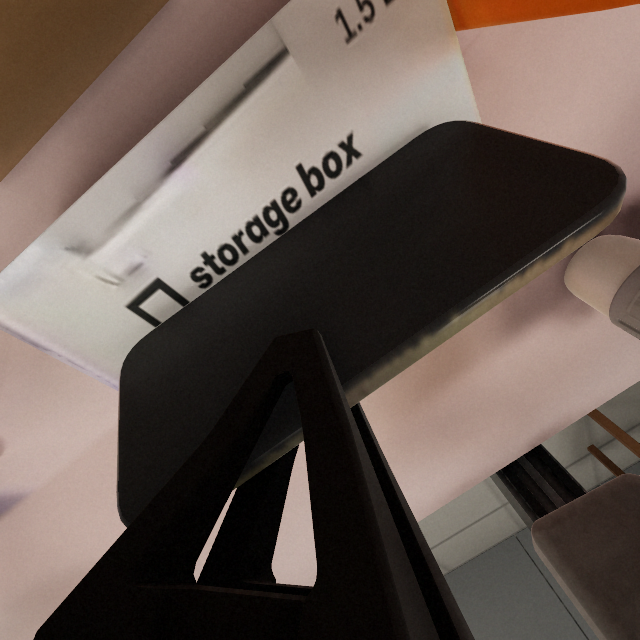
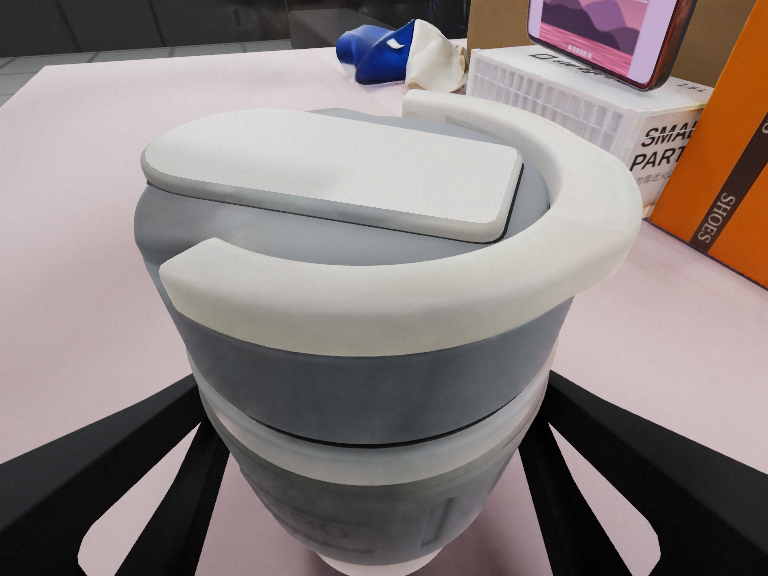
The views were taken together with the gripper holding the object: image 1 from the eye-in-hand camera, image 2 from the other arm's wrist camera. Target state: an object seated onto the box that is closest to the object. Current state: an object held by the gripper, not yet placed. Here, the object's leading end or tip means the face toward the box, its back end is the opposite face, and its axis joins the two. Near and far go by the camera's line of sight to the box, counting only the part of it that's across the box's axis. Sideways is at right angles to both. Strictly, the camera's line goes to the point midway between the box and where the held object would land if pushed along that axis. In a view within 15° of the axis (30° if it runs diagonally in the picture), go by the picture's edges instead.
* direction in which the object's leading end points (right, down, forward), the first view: [-0.40, -0.60, 0.69]
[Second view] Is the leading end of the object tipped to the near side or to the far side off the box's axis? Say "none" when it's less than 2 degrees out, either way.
far side
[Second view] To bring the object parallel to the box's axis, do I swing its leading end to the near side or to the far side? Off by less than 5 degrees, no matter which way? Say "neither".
near side
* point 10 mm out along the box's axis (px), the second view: (587, 55)
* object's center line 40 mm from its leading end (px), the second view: (593, 5)
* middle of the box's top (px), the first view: (255, 230)
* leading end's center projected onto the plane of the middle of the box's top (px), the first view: (281, 238)
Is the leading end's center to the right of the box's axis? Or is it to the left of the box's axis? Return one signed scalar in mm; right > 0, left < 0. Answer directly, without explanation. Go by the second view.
-2.4
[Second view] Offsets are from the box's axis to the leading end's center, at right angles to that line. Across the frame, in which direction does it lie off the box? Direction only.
left
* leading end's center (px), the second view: (582, 62)
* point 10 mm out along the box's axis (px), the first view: (258, 238)
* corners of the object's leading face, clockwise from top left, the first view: (136, 339), (425, 127), (429, 149), (154, 350)
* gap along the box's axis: 6.6 mm
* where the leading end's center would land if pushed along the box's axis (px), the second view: (579, 71)
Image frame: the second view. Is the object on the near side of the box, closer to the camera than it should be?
Yes
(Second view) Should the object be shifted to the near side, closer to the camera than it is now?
No
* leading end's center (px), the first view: (284, 243)
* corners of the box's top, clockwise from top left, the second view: (471, 50), (550, 43), (744, 95), (639, 112)
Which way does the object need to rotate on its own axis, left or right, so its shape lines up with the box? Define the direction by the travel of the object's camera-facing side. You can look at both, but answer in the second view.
right
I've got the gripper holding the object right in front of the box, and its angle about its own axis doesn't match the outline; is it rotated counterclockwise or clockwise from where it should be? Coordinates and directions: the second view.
It's rotated 5° clockwise from where it should be.
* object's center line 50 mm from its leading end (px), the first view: (336, 315)
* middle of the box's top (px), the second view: (583, 68)
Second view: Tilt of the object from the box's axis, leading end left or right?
right
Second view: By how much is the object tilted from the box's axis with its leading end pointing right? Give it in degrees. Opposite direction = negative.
5
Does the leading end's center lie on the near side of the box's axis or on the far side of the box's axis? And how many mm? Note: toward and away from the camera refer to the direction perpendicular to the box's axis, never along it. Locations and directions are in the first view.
far side, 7.6 mm
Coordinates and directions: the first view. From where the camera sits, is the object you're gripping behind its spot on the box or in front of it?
Behind
